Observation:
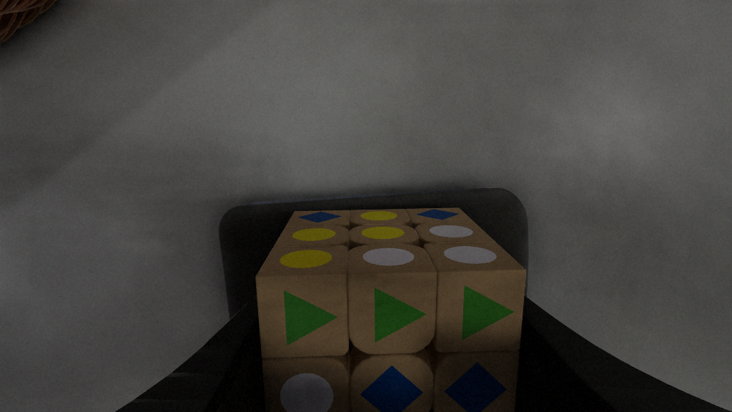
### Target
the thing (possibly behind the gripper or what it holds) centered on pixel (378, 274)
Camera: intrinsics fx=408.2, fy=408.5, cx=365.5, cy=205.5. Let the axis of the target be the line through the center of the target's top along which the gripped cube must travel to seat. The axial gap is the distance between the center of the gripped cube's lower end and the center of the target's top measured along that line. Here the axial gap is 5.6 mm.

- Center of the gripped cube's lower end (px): (377, 286)
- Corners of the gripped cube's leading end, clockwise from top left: (293, 210), (459, 207), (453, 354), (301, 359)
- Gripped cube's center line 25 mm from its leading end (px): (382, 322)
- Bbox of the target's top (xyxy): [218, 194, 528, 351]
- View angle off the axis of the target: 18 degrees
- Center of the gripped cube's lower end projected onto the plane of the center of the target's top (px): (376, 281)

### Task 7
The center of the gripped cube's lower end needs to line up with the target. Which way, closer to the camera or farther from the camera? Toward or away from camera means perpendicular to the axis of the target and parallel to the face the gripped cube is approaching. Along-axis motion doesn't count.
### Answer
Closer

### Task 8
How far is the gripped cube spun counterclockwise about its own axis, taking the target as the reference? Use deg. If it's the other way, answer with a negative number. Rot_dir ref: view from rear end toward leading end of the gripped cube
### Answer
-3

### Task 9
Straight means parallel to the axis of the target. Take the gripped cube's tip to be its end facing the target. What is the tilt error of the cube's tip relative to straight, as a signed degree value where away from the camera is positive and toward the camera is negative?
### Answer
-5°
